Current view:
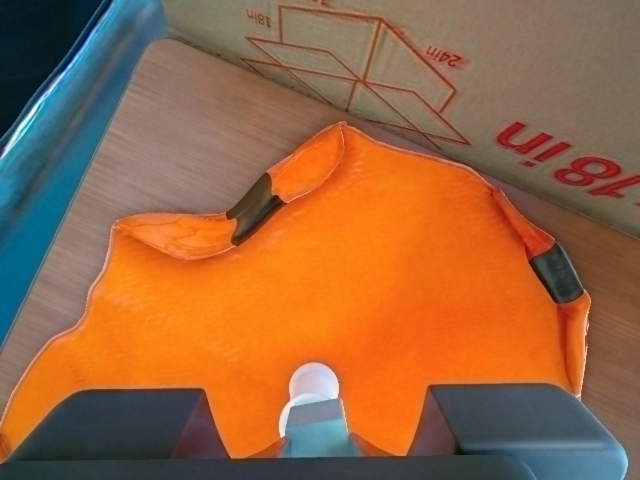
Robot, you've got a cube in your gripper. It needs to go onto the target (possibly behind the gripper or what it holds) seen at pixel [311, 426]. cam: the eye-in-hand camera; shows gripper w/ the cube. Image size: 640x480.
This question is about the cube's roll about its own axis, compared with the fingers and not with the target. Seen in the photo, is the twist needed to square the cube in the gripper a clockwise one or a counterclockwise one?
It's a clockwise twist.
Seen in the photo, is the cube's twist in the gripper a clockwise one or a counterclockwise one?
It's a counterclockwise twist.
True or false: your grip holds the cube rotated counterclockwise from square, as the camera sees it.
True
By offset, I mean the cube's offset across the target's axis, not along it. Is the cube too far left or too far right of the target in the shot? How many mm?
Right, 4 mm
